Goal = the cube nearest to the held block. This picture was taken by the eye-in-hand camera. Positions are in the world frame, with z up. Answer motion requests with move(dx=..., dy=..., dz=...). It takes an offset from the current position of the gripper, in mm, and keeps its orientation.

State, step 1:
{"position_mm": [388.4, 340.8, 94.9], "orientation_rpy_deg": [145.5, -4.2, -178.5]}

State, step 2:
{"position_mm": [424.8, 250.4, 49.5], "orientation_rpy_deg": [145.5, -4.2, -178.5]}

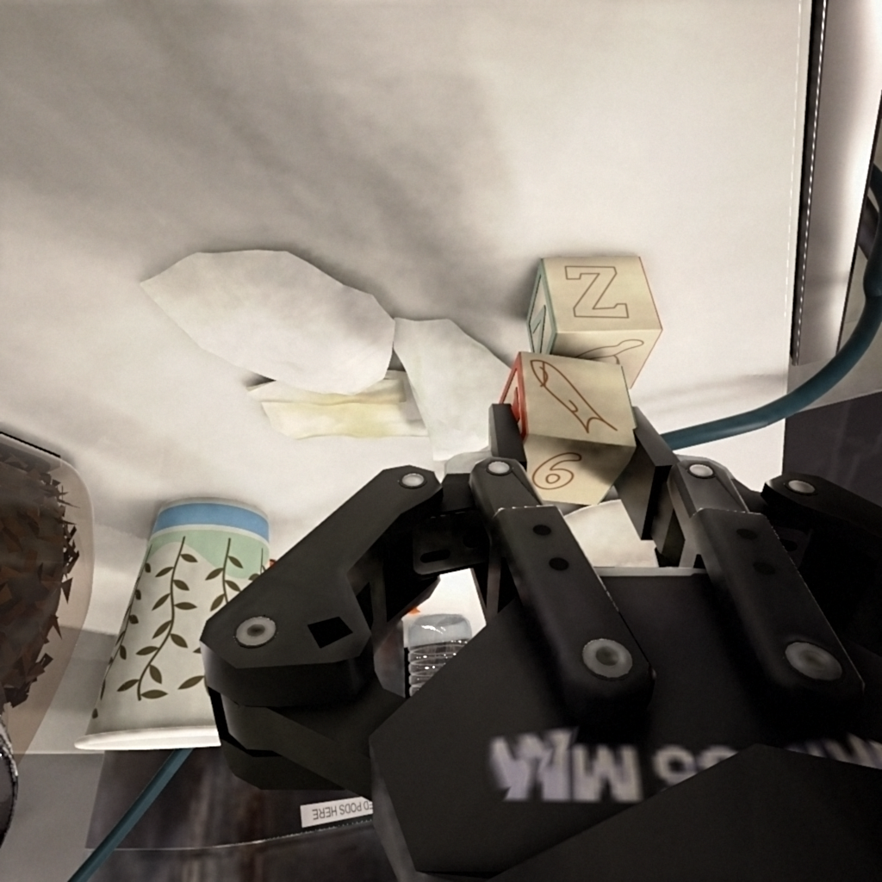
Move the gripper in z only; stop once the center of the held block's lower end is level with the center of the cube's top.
move(dx=0.0, dy=0.0, dz=-5.9)
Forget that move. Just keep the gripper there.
move(dx=0.0, dy=0.0, dz=0.0)
